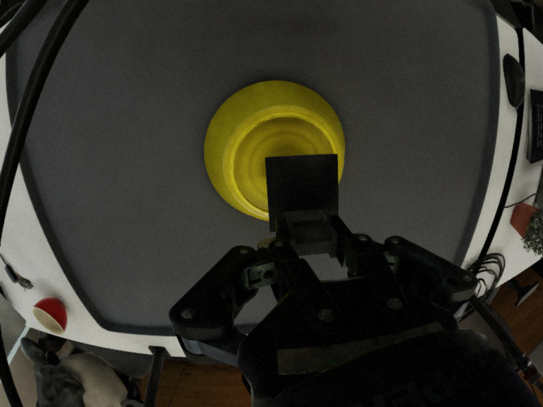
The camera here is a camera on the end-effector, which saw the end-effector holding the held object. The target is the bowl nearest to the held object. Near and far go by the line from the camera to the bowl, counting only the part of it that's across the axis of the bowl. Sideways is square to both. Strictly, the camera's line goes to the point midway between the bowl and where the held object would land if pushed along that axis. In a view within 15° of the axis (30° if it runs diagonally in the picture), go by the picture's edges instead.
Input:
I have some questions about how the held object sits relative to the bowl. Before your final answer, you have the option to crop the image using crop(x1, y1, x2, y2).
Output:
crop(160, 50, 380, 270)
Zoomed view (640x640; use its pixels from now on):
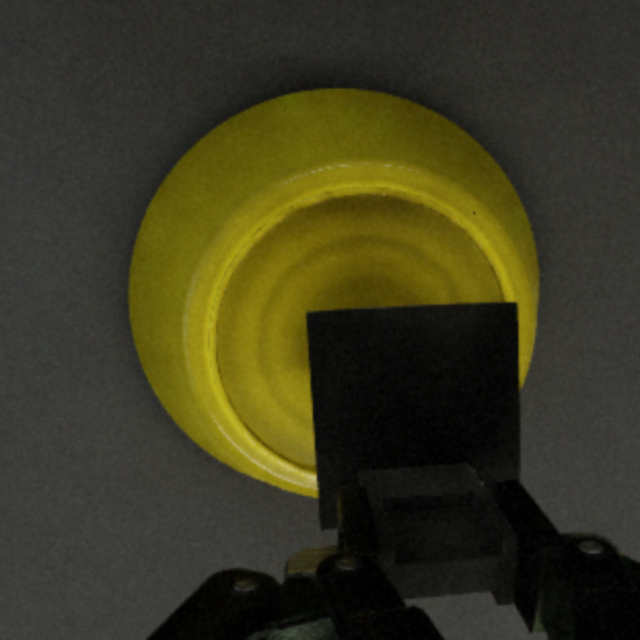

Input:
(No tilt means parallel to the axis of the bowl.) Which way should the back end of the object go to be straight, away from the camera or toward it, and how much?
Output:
Away from the camera, 8 degrees.

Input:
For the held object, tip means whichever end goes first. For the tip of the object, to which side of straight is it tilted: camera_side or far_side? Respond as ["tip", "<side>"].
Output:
["tip", "far_side"]

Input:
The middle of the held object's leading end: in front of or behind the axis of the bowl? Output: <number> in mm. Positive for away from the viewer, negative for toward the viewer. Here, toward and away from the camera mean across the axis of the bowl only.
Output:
10.6

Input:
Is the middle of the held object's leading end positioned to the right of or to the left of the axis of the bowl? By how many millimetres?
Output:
2.8 mm right

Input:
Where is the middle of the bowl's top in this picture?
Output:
[365, 343]

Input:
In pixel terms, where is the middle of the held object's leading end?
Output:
[416, 413]

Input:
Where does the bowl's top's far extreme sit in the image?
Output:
[442, 477]

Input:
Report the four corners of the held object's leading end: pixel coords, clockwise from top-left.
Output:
[305, 311], [515, 301], [512, 504], [319, 519]

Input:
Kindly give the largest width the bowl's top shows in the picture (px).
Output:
352

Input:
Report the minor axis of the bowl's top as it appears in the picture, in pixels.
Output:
333

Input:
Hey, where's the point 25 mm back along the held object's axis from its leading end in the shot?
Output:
[431, 439]

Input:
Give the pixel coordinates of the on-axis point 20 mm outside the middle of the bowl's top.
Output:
[375, 361]

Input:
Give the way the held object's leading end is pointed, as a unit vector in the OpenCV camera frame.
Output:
[-0.03, -0.31, 0.95]

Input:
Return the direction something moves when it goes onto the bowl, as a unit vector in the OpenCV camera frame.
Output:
[-0.10, -0.42, 0.90]

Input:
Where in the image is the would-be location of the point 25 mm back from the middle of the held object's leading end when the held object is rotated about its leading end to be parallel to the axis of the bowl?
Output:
[438, 451]

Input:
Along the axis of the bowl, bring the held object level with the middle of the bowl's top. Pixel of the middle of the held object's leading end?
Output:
[387, 364]
